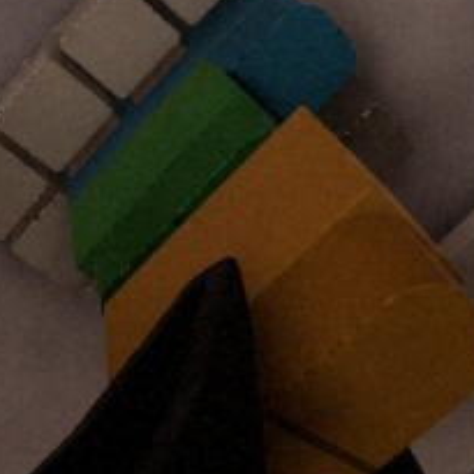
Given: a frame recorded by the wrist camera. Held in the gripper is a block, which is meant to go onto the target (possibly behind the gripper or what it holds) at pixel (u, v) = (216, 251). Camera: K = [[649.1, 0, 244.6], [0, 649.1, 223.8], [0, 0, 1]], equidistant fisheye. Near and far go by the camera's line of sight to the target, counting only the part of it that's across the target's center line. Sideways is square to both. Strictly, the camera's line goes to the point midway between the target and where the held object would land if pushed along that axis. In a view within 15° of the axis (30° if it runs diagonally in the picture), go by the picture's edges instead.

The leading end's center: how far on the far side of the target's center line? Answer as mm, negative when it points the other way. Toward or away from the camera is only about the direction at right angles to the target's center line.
-1.3

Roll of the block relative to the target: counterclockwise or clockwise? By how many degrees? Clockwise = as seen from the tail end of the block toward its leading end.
1 degree counterclockwise

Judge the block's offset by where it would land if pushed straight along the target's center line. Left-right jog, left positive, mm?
5.8 mm

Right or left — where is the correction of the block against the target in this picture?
Left

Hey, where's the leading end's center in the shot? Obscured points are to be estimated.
[244, 248]

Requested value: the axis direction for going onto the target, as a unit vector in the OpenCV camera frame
[-0.29, -0.43, 0.85]

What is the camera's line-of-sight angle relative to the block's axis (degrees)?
33

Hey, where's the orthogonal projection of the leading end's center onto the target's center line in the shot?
[224, 266]

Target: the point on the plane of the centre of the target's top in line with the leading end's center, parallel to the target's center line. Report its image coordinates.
[235, 234]

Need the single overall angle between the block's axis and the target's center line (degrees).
6
